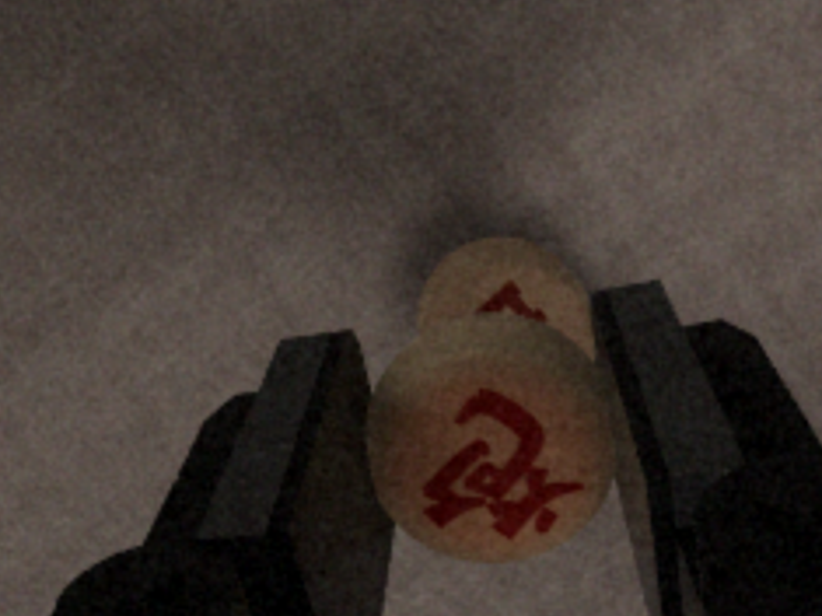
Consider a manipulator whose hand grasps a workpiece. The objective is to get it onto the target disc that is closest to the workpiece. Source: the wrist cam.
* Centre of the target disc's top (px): [508, 349]
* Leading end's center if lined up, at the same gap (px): [513, 456]
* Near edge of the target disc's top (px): [506, 265]
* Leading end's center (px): [491, 414]
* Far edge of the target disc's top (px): [510, 429]
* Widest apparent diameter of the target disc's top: 173 px
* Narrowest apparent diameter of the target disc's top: 162 px

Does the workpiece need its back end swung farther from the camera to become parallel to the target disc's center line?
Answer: No

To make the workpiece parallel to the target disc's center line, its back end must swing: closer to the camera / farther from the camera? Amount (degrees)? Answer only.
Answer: Closer, 5°
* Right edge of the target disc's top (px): [595, 346]
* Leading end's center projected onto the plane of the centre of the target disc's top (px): [491, 315]
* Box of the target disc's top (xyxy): [422, 266, 595, 429]
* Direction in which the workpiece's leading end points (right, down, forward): [0.01, -0.23, 0.97]
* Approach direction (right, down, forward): [0.02, -0.14, 0.99]

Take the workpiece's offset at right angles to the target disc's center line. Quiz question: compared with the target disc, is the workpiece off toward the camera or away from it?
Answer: Toward it

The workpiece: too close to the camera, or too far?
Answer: Too close
